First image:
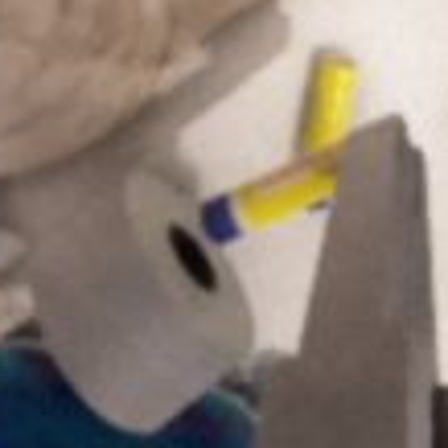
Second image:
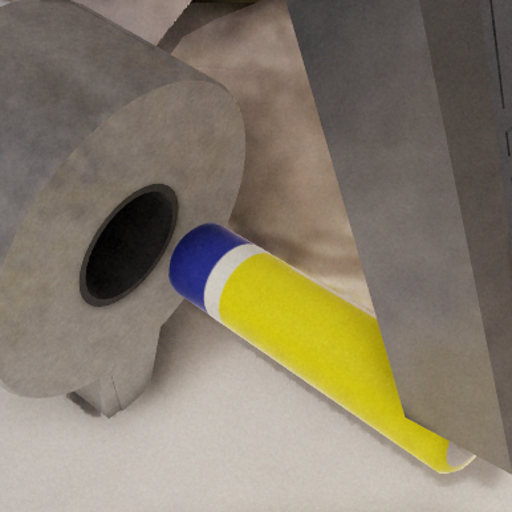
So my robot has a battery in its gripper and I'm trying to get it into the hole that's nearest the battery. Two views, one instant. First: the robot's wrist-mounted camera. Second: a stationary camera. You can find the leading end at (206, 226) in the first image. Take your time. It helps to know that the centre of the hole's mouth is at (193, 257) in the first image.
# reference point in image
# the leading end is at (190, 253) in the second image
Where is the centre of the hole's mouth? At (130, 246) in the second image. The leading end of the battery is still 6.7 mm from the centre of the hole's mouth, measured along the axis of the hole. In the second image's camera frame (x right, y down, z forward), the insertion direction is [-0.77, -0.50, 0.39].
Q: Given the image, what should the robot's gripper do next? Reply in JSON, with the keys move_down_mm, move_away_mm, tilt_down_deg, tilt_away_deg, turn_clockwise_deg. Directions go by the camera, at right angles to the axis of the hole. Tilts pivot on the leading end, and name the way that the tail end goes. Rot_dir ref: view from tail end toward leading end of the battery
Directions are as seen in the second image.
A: {"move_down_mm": 3.6, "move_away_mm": -1.9, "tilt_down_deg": 1, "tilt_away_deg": 16, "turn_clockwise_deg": 0}
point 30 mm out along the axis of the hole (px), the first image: (299, 173)
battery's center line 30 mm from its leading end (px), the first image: (324, 172)
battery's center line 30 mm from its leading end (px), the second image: (366, 365)
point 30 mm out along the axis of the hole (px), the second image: (318, 375)
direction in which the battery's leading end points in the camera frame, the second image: [-0.66, -0.40, 0.63]
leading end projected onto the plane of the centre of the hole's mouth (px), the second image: (152, 227)
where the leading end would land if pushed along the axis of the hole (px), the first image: (181, 245)
